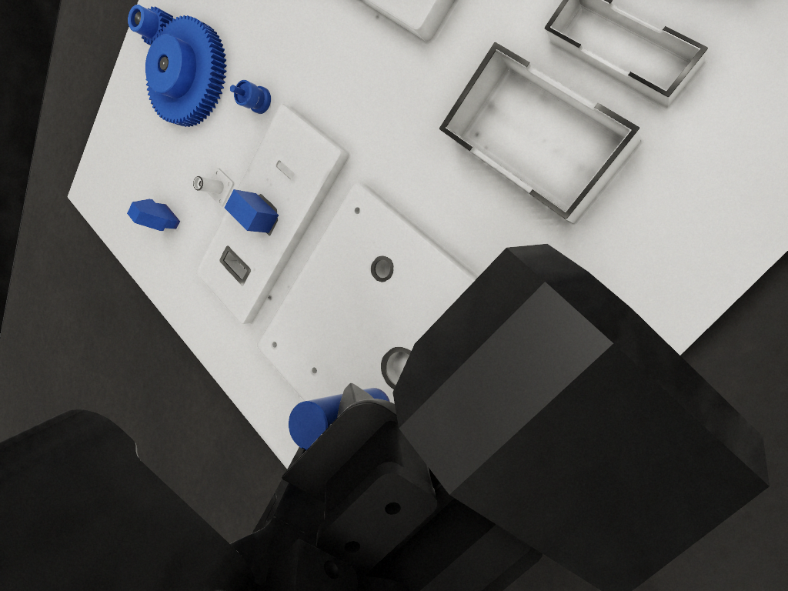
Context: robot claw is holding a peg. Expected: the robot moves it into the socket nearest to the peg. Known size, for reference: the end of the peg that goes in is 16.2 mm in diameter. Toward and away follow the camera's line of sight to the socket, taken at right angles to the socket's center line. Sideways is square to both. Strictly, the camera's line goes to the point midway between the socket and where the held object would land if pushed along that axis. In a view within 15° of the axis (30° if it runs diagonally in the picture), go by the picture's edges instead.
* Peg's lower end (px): (374, 406)
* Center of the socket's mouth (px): (401, 369)
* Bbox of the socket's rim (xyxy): [385, 351, 417, 387]
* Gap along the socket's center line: 26 mm
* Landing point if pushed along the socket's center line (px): (402, 392)
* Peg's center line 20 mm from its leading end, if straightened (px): (348, 419)
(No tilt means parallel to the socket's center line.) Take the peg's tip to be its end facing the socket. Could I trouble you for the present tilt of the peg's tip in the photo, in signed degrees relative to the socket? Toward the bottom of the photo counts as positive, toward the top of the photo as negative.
+5°
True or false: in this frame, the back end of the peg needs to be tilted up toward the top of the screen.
False
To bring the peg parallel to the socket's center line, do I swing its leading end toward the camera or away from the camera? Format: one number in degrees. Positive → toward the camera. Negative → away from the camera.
7
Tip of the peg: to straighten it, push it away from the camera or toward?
Toward
